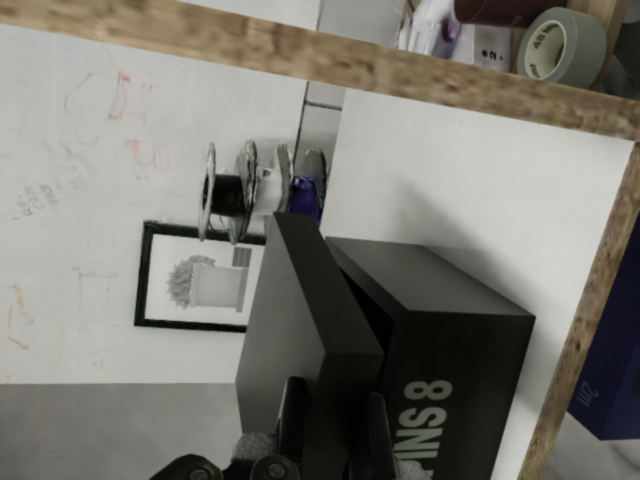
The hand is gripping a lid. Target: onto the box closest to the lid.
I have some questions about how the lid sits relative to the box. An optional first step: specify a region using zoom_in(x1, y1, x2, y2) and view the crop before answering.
zoom_in(200, 100, 580, 480)
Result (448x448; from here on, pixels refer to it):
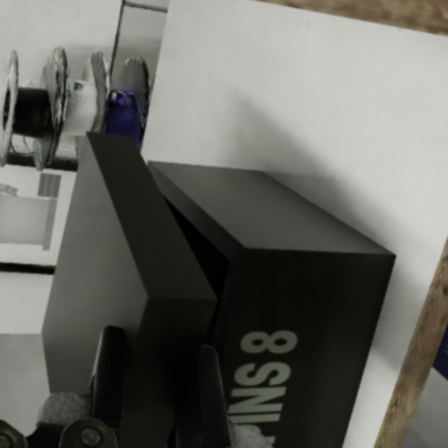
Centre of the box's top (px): (164, 314)
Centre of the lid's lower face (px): (130, 321)
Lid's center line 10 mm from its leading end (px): (103, 320)
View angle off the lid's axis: 71 degrees
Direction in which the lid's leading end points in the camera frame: [0.94, 0.10, 0.32]
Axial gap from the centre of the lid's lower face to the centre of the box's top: 21.0 mm
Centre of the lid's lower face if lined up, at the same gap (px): (114, 314)
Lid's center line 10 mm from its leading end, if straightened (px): (103, 320)
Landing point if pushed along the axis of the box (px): (185, 321)
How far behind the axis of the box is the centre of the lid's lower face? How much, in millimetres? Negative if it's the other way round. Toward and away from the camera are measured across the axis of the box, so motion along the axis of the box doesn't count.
-20.1
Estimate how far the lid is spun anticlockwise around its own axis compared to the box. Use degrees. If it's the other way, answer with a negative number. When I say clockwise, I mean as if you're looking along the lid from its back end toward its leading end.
-12
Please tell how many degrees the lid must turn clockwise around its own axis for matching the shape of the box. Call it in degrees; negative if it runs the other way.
-12
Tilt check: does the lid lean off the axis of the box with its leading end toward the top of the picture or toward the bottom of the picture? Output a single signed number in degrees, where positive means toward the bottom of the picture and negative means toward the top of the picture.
1
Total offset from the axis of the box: 20.3 mm
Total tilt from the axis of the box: 1 degree
